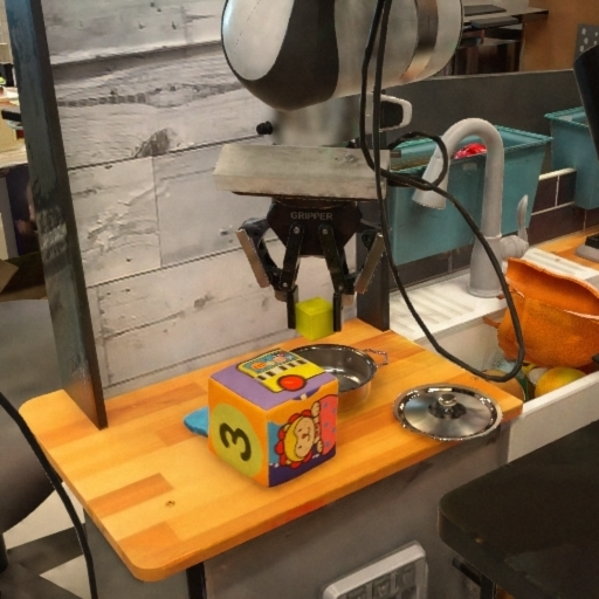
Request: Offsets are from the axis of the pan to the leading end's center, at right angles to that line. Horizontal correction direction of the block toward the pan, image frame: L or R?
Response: R
